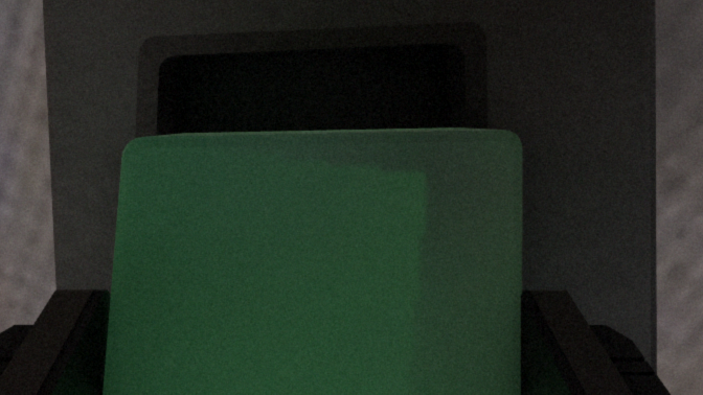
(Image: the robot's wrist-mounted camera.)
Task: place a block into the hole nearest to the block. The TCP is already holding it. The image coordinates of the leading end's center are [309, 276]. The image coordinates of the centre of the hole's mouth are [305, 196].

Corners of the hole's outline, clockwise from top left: [140, 52], [464, 43], [469, 337], [152, 348]
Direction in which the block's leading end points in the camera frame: [-0.02, 0.02, 1.00]
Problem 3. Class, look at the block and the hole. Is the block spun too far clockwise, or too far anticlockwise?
clockwise
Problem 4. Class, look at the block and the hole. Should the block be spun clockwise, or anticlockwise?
anticlockwise
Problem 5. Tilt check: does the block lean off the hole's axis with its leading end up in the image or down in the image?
Down
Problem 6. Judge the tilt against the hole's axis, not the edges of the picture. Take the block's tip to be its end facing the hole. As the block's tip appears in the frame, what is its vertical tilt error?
Tip tilted down
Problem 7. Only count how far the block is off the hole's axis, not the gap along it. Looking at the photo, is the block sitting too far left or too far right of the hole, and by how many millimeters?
Too far right, 0.6 mm
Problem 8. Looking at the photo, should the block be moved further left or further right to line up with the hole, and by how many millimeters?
Further left, 0.6 mm
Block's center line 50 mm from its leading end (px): [311, 332]
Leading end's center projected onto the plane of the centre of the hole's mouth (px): [309, 271]
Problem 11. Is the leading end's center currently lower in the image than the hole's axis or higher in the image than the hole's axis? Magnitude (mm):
Lower, 13.7 mm
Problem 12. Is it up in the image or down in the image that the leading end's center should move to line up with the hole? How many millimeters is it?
Up, 13.7 mm
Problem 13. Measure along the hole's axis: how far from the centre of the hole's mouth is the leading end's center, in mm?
Can't tell exactly when looking along the axis: roughly 0 to 17 mm. A side view would settle it.
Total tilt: 5°
